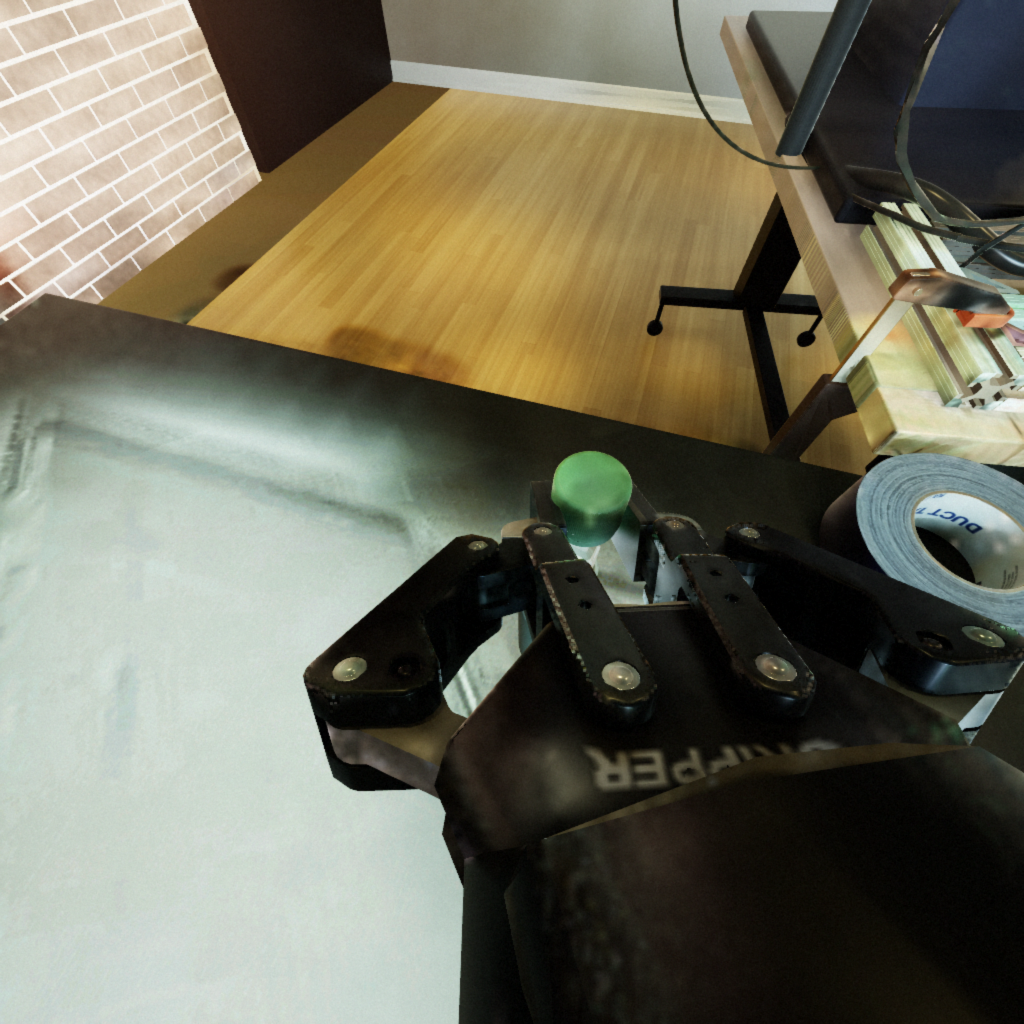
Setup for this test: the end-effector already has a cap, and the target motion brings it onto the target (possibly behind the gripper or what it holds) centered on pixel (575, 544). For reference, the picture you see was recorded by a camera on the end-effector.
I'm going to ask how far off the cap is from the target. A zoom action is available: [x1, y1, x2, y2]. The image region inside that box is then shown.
[470, 450, 630, 610]
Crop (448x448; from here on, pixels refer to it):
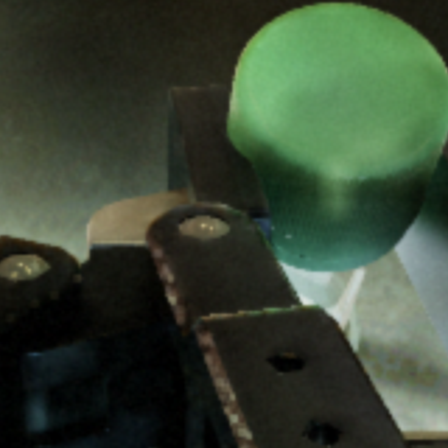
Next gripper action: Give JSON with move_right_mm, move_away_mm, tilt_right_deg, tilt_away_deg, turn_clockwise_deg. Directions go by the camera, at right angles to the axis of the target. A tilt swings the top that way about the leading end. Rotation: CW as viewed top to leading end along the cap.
{"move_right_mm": -0.4, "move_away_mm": 4.4, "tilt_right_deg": 0, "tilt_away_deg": -1, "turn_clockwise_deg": 0}
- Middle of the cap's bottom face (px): [318, 187]
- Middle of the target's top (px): [295, 263]
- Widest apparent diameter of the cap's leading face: 196 px
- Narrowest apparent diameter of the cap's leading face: 163 px
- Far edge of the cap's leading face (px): [338, 110]
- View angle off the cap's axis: 32.2°
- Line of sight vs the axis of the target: 27.9°
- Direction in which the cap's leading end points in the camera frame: [0.00, 0.52, 0.85]
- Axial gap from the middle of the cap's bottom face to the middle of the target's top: 30 mm
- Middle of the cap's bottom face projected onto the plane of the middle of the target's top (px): [291, 289]
